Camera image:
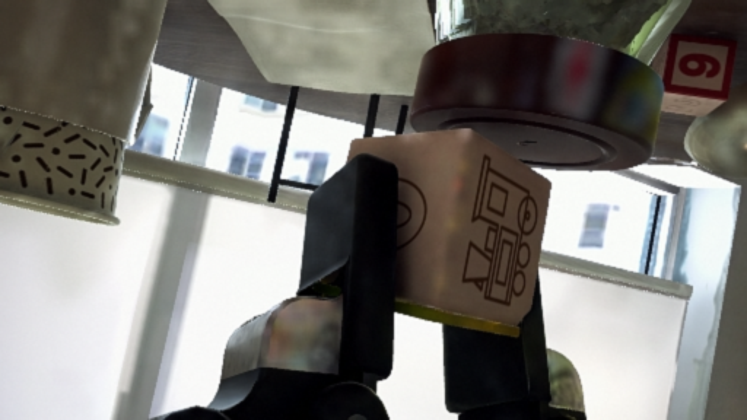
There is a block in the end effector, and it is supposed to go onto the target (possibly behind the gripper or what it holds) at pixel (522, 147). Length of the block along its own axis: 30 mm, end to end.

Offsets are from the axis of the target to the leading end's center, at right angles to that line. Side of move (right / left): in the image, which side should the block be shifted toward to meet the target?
Right
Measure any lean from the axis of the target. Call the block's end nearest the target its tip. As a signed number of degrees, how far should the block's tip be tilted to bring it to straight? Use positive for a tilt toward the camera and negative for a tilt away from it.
+5°
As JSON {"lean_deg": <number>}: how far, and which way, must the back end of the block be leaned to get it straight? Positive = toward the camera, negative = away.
{"lean_deg": -5}
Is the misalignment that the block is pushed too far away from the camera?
No
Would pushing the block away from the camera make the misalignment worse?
No
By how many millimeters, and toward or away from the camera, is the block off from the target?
3.0 mm toward the camera.
